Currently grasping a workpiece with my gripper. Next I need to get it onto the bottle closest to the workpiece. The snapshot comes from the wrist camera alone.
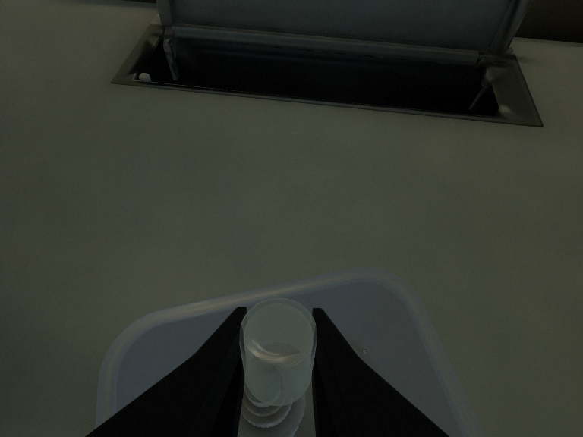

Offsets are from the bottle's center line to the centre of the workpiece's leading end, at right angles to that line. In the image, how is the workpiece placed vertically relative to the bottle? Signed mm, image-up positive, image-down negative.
+0.7 mm
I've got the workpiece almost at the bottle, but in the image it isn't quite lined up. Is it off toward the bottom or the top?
top
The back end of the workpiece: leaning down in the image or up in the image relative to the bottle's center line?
Up
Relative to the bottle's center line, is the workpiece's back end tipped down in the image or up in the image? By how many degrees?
11 degrees up
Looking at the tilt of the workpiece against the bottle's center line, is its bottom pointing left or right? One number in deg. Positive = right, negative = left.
0
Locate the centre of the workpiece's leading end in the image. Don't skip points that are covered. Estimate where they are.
(278, 370)
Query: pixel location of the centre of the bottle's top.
(261, 381)
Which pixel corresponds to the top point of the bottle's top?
(262, 360)
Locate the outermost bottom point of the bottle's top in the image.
(261, 402)
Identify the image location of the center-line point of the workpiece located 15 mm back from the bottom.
(278, 349)
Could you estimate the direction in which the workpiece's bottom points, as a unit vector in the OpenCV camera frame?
[-0.03, 0.71, 0.70]
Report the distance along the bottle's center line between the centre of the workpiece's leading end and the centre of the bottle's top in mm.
Unclear from nearly end-on: probably 11 to 26 mm. A look from the side would help.
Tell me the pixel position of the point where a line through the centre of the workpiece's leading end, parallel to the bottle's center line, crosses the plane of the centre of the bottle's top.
(278, 379)
